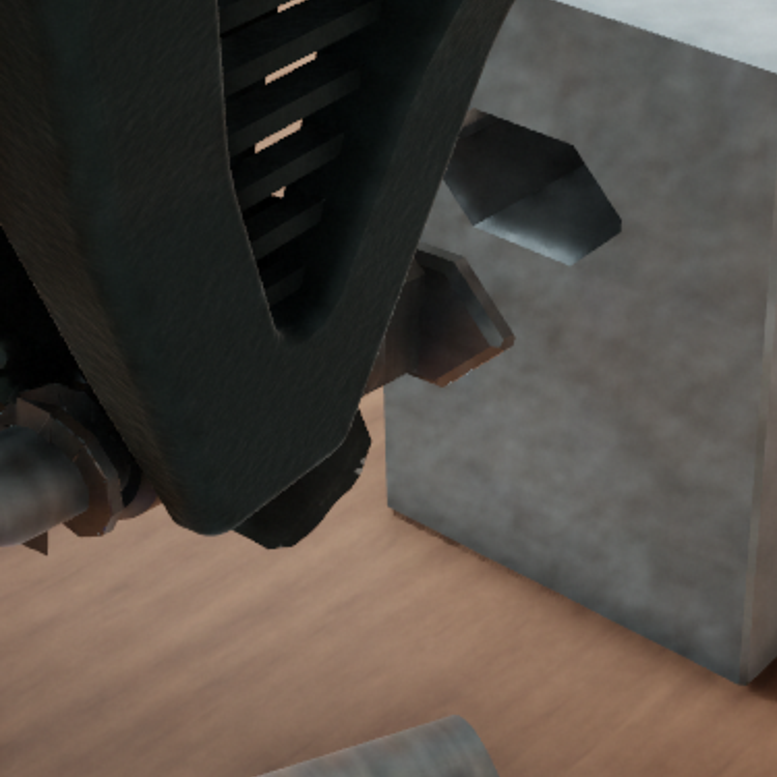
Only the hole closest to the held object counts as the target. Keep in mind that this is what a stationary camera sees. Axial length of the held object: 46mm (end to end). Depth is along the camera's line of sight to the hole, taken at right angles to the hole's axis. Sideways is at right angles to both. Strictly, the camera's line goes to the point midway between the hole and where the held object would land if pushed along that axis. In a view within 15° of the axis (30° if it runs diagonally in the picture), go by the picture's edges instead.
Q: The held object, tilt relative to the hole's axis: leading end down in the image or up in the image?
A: Down
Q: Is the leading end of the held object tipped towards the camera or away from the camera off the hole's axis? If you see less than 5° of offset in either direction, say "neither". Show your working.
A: If it were straight, the held object would be seen about 51° from end-on
It's seen about 42° from end-on
Its rear end leans 51 - 42 = 9° towards the camera, so its leading end points away from the camera
Answer: Away
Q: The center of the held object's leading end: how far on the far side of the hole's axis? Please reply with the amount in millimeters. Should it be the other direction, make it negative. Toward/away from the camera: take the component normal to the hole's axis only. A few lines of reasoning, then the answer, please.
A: Leading end at [409, 296], hole at [521, 186]
Gap along the axis ≈ 20.9 mm
Pushed straight in, it lands at [571, 204]
Its miss has a component of 34.9 px towards the camera
Scale that way ≈ 7.66 px/mm
Offset = 34.9 / 7.66 = 4.6 mm
Answer: -4.6
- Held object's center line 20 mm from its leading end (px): [239, 378]
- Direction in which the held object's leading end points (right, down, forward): [0.45, -0.25, 0.86]
